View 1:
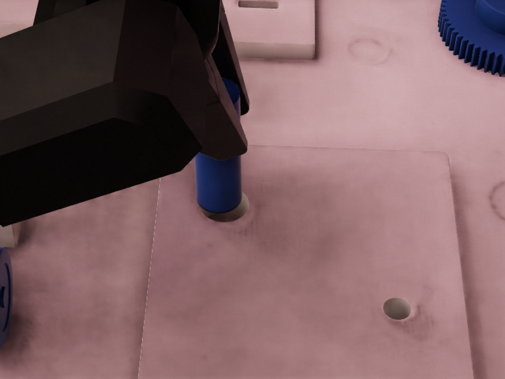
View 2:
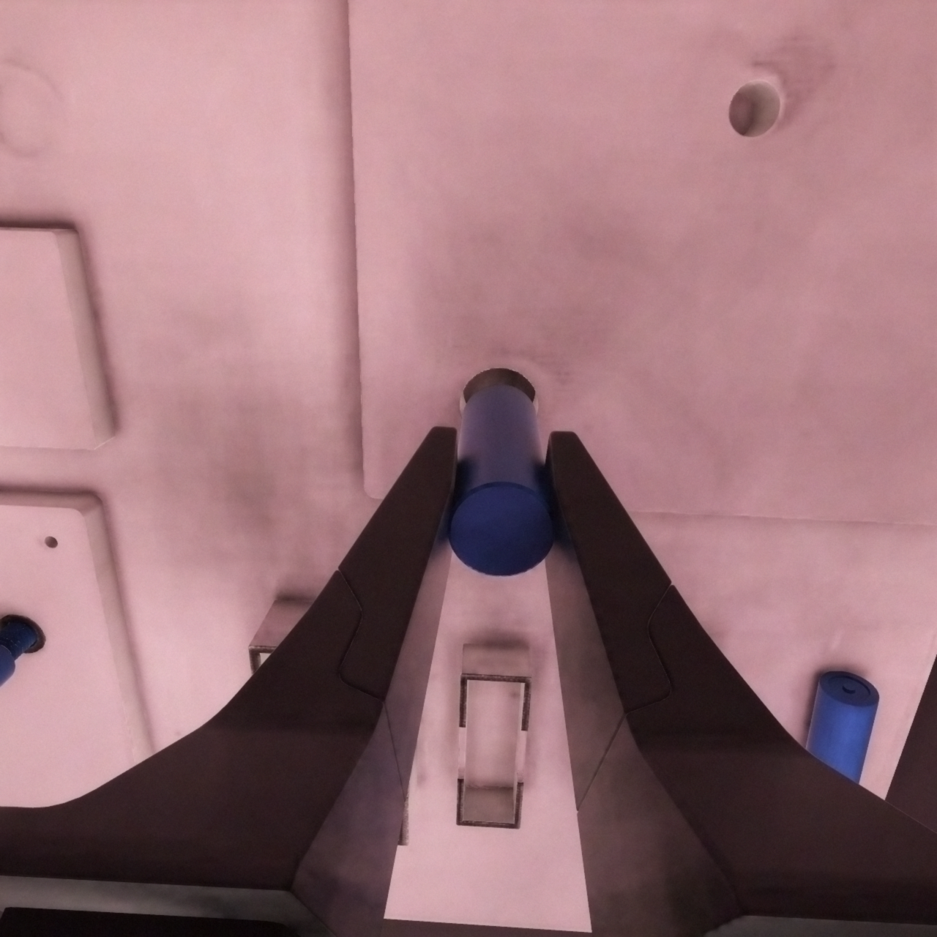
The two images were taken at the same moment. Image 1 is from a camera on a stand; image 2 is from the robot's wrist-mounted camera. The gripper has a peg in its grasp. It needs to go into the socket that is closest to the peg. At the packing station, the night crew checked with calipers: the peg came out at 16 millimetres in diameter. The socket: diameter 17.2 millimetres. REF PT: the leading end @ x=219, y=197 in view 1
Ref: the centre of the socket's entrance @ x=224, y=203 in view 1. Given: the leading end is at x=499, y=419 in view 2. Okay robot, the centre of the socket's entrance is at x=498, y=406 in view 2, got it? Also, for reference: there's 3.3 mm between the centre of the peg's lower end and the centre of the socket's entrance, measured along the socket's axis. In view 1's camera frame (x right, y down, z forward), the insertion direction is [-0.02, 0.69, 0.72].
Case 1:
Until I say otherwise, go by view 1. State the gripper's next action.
Shift the peg 2 mm right. Then push it straight in.
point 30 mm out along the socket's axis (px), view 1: x=224, y=142
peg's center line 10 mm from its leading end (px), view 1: x=218, y=178
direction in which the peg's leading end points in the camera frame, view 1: [0.01, 0.68, 0.73]
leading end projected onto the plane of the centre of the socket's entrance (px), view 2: x=499, y=414
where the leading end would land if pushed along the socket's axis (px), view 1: x=219, y=204
